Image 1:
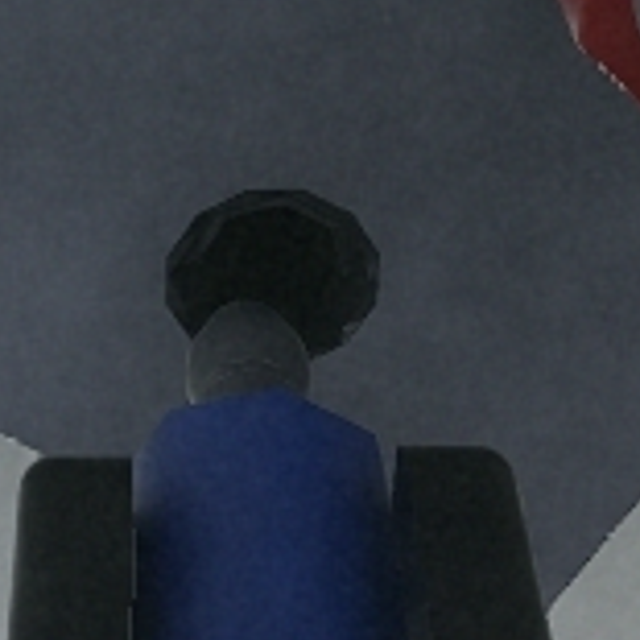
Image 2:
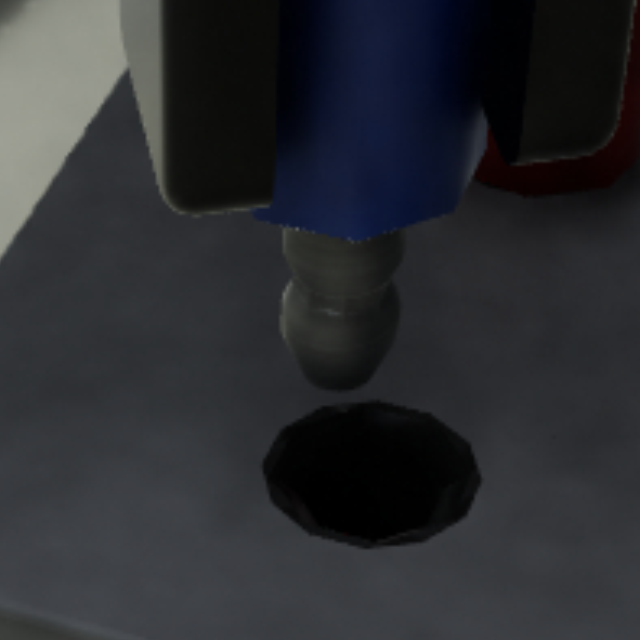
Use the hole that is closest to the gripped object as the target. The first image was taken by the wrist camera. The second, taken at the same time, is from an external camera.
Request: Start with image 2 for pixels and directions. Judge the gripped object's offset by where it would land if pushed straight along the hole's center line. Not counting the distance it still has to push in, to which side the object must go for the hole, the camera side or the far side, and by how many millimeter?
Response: To the camera side, 1.0 mm.

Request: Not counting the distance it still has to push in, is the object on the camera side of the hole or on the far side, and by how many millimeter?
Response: On the far side, 1.0 mm.

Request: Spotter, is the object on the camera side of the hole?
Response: No

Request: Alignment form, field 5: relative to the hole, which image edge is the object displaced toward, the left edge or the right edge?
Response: Left edge

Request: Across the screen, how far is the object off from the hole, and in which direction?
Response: 2.9 mm to the left
